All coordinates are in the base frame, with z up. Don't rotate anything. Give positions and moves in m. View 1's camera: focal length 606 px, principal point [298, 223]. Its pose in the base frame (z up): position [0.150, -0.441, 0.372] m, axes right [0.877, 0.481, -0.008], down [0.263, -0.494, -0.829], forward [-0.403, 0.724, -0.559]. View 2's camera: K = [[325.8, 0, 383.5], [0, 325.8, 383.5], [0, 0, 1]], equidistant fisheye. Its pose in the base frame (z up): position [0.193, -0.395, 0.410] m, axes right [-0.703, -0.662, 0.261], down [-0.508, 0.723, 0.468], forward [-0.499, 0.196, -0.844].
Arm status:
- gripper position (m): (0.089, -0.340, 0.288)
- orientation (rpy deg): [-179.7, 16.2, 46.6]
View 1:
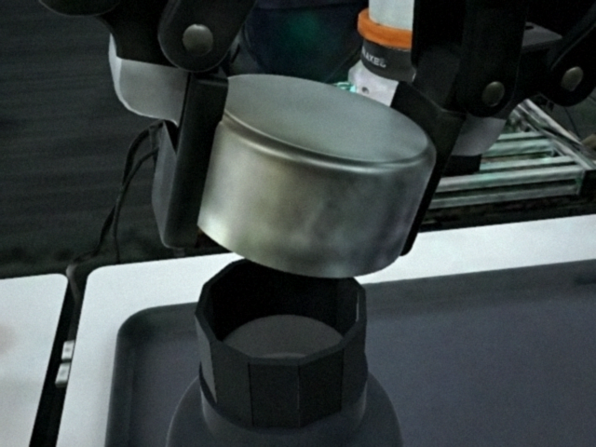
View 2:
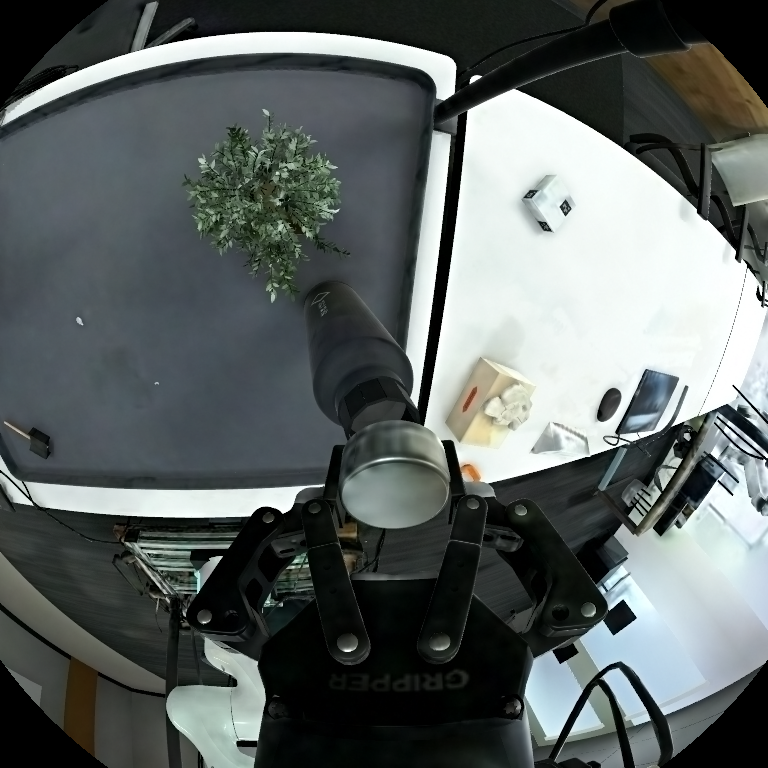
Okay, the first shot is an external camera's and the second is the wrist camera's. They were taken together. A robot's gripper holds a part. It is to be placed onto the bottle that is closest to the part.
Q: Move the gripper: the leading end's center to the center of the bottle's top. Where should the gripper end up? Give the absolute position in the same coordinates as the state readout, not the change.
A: (0.084, -0.340, 0.260)
